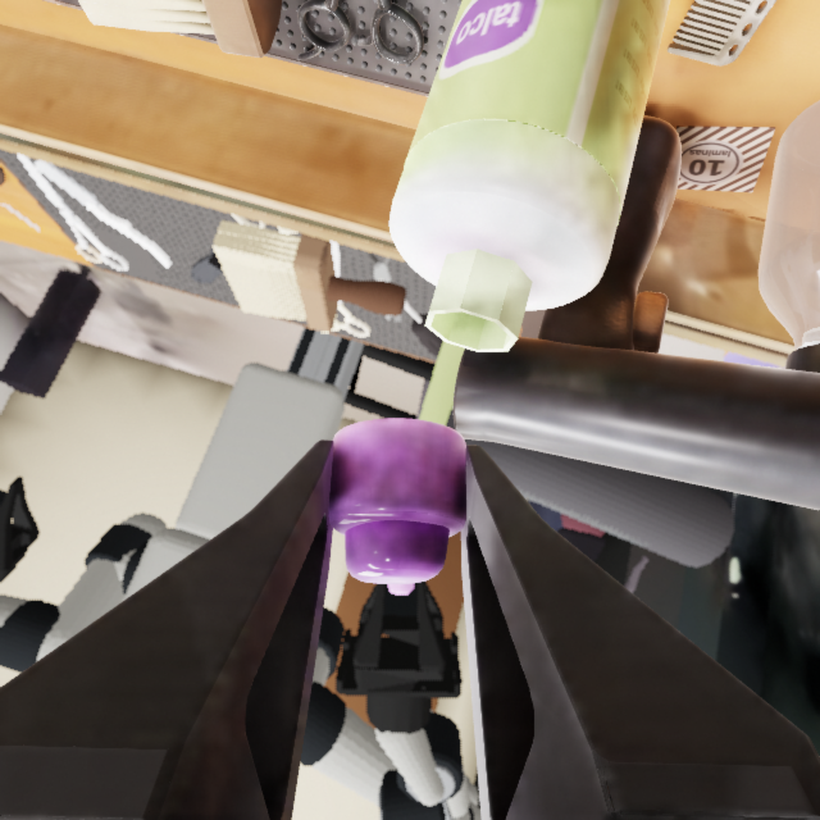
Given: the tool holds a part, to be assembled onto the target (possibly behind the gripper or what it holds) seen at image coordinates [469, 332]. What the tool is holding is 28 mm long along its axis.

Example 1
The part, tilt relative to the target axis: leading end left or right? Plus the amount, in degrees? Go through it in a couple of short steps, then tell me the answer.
Leading end at (399, 441)
20 mm back along its center line: (397, 538)
If it were straight, that would be at (369, 536)
The difference has a component of 27.1 px right
At about 5.13 px/mm, that's 27.1 / 5.13 = 5.3 mm
Its back end leans asin(5.3 / 20) = 15° that way, so its leading end points left
Answer: left, 15°
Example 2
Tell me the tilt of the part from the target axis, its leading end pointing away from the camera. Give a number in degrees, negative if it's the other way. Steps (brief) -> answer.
If it were straight, the part would be seen about 78° from end-on
It's seen about 70° from end-on
Its back end leans 78 - 70 = 8° toward the camera, so its leading end points away from the camera
Answer: 8
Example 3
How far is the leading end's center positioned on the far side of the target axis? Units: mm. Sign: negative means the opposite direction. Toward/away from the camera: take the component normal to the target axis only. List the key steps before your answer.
Leading end at (399, 441), target at (469, 332)
Gap along the axis ≈ 30.8 mm
Pushed straight on, it lands at (439, 309)
Its miss has a component of 13.2 px toward the camera
Scale that way ≈ 1.85 px/mm
Offset = 13.2 / 1.85 = 7.1 mm
Answer: -7.1
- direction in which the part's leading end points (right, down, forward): [0.01, -0.92, 0.39]
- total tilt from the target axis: 18°
